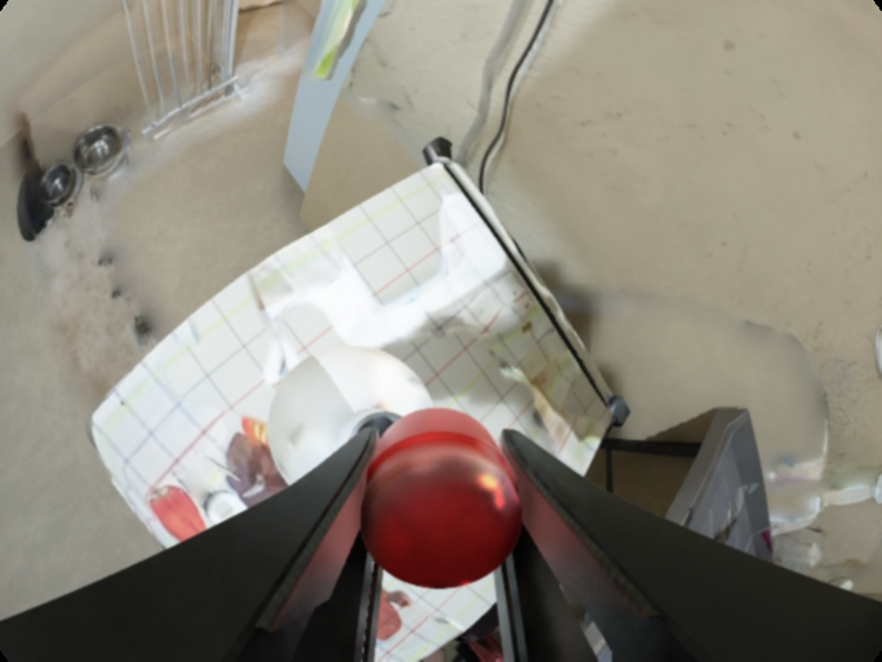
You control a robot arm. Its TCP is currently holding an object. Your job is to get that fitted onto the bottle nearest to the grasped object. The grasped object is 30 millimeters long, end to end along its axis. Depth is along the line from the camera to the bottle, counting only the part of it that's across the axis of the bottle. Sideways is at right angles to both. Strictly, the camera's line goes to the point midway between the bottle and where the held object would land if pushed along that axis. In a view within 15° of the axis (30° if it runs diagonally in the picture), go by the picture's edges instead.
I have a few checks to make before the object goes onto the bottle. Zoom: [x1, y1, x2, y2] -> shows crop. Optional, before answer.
[250, 312, 600, 662]
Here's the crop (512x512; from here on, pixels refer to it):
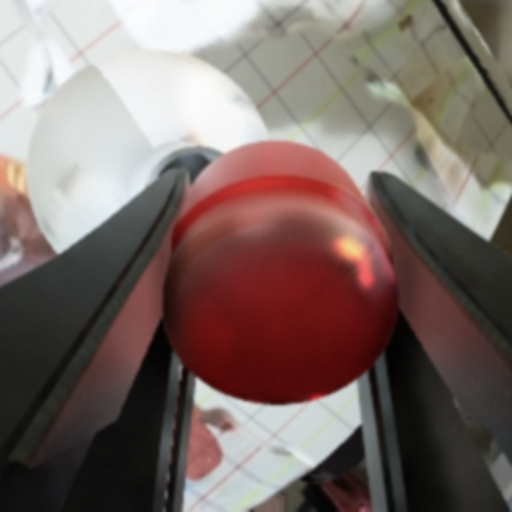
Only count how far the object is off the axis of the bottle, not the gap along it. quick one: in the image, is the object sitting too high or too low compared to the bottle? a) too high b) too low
a
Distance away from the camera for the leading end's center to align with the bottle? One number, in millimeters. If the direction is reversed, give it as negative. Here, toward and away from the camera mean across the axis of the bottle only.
-3
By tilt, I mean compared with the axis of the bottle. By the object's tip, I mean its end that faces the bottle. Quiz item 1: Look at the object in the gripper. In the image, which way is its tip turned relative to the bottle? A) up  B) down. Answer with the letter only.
A
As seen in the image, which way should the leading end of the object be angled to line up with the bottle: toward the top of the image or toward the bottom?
bottom
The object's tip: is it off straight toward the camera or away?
Away, by 16°.
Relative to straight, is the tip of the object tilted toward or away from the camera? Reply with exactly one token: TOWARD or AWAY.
AWAY
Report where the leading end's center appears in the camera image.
[273, 226]
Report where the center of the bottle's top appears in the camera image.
[197, 199]
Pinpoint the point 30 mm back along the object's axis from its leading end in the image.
[282, 323]
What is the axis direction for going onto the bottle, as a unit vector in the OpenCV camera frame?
[-0.42, 0.14, 0.90]
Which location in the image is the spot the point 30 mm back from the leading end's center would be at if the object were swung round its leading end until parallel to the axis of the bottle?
[389, 274]
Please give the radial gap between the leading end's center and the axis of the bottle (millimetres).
3 mm
